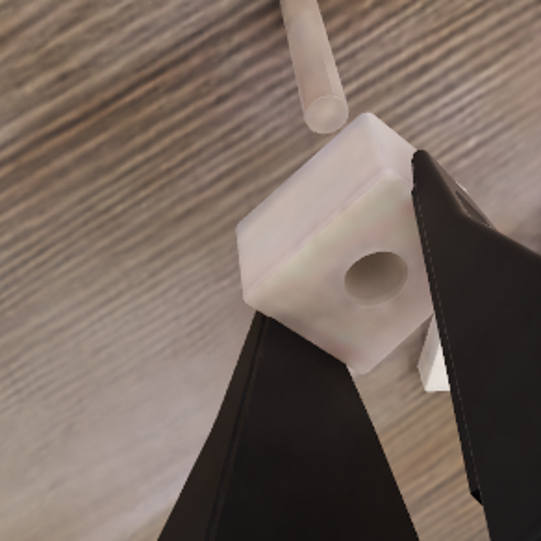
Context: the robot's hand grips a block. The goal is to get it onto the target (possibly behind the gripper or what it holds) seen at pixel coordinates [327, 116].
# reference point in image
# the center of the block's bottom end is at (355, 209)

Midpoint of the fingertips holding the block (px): (374, 236)
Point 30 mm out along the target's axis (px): (354, 223)
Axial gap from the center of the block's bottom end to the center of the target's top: 23.1 mm
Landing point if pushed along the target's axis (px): (334, 128)

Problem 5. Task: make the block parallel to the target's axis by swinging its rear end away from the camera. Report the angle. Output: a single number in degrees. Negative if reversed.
-1

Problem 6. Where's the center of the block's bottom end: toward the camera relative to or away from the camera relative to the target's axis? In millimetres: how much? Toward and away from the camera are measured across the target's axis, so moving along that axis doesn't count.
Away, 3.4 mm

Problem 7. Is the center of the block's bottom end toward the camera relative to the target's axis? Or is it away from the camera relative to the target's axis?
Away

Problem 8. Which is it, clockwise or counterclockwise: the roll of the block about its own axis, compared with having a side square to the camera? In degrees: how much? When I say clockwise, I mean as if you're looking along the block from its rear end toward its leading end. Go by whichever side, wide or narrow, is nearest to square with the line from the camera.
Counterclockwise, 29 deg
